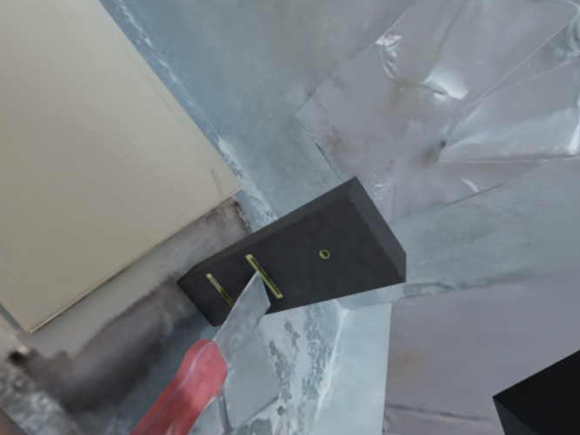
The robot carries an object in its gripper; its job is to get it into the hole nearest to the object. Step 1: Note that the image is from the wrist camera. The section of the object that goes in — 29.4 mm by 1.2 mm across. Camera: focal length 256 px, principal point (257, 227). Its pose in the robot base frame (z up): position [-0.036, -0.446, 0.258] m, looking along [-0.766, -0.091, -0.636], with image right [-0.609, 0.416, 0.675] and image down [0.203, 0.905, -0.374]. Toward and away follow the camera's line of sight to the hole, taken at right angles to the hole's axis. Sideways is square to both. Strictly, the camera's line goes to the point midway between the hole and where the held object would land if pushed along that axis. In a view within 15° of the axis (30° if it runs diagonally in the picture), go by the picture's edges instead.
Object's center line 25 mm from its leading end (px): (246, 314)
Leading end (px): (264, 287)

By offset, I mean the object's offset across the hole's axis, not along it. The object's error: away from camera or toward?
Away from the camera.

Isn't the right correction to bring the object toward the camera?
Yes
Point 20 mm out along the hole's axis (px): (251, 296)
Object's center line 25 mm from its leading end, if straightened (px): (246, 314)

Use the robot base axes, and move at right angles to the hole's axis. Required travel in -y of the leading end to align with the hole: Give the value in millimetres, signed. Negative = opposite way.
5
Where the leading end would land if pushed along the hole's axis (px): (267, 282)

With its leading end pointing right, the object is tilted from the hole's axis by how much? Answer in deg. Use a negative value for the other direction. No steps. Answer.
1
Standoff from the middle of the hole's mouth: 6 mm

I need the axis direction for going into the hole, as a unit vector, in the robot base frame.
[-0.95, -0.32, 0.00]
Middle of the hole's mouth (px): (264, 276)

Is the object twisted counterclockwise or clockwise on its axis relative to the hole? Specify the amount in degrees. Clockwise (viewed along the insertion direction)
Clockwise, 22 deg

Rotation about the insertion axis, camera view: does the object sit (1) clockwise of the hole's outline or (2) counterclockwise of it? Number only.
1
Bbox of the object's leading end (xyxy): [257, 270, 270, 303]
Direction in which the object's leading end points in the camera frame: [0.46, -0.47, 0.75]

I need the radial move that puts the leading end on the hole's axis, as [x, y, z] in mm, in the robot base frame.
[1.6, -4.7, 0.9]
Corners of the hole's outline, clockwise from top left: (248, 259), (252, 257), (280, 293), (275, 295)
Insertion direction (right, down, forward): [0.45, -0.48, 0.76]
